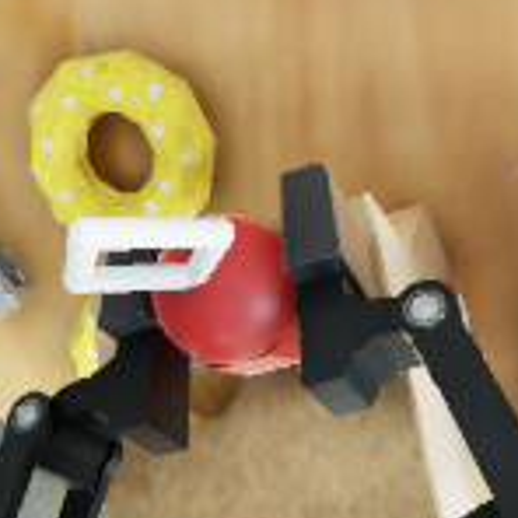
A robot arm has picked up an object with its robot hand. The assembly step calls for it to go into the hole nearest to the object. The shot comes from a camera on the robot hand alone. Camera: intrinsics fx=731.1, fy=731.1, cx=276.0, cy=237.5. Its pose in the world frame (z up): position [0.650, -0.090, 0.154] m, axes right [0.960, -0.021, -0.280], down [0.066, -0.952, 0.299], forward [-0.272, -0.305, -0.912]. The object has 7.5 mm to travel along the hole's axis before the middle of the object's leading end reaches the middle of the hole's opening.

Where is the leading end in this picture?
[263, 301]
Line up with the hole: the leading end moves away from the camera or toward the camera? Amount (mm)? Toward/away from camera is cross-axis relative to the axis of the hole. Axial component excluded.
Away, 11.9 mm
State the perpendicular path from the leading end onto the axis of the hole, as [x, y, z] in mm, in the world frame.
[-15.2, -8.5, 3.7]
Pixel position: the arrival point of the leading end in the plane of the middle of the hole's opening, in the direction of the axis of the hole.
[279, 311]
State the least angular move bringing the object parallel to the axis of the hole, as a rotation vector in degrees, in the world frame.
[-4, 1, -1]
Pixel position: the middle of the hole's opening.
[191, 356]
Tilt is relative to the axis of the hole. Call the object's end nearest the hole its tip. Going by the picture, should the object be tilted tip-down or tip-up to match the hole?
tip-down
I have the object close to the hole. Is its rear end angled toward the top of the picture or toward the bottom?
Bottom
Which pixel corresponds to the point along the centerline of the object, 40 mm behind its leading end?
[122, 248]
